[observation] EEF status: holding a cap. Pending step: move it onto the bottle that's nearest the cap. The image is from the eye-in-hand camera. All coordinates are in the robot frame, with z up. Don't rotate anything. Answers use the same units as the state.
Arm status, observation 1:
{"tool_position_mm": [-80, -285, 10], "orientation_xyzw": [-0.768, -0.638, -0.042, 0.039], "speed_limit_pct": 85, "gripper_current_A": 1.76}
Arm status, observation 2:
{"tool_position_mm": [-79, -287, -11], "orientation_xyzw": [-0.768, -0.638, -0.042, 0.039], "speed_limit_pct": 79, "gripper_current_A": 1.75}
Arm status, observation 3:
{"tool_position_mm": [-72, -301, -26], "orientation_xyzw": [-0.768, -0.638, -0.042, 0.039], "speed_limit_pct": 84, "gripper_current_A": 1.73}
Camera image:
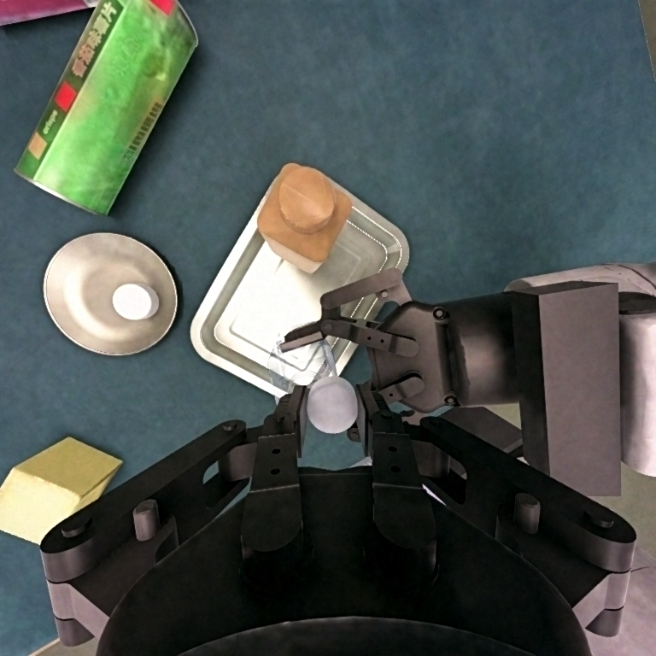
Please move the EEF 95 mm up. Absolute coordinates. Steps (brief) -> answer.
Now at [-72, -301, -26]
Move by [0, 0, 95]
x: -72 + 0 = -72
y: -301 + 0 = -301
z: -26 + 95 = 69
Final answer: [-72, -301, 69]
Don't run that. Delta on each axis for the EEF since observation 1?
[8, -16, -36]
